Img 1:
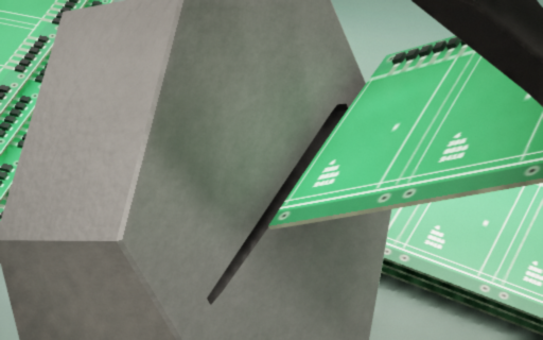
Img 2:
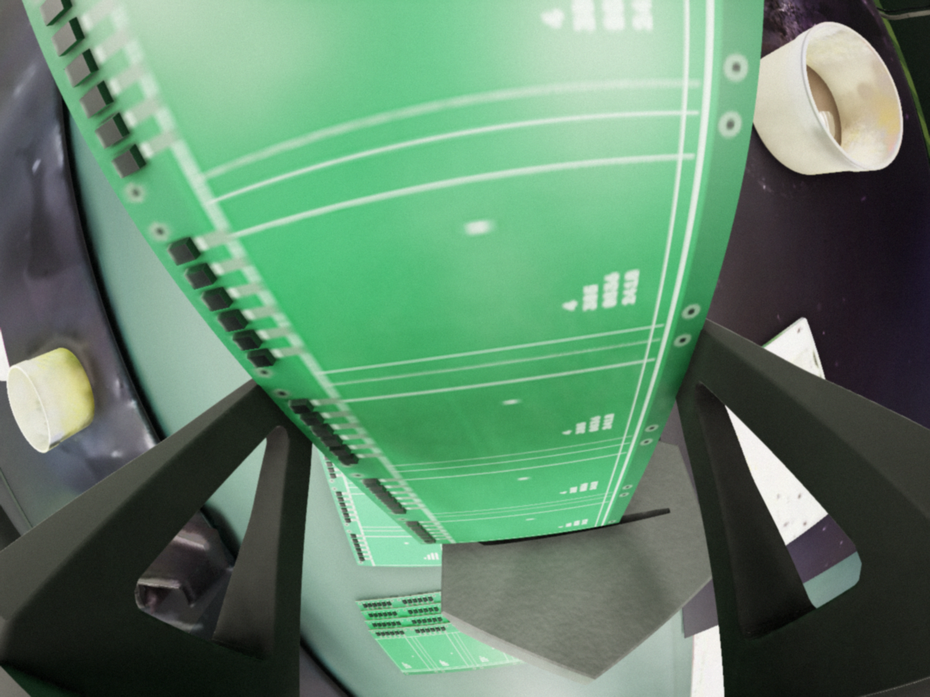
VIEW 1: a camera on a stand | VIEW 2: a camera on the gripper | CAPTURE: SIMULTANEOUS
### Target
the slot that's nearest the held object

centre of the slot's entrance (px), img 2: [574, 527]
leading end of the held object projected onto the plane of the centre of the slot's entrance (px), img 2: [520, 541]
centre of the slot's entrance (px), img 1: [284, 195]
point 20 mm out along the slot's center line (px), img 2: [576, 505]
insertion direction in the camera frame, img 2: [0.17, 0.74, 0.65]
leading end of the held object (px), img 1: [333, 134]
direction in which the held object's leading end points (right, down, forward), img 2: [0.18, 0.63, 0.76]

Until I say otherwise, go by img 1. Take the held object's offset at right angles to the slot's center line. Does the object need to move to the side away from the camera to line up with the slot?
No

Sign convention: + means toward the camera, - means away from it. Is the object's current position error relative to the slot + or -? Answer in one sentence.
The error is -.
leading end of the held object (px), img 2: [519, 536]
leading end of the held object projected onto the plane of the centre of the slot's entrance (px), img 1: [316, 135]
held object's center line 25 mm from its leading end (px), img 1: [406, 116]

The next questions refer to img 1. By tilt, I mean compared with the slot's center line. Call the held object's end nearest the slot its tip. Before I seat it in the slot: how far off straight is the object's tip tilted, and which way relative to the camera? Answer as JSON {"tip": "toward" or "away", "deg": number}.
{"tip": "away", "deg": 5}

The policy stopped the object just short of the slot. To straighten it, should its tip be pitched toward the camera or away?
Its tip should be pitched toward the camera.
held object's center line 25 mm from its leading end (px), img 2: [514, 518]
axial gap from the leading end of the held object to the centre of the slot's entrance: 6 mm
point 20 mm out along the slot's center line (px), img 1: [347, 194]
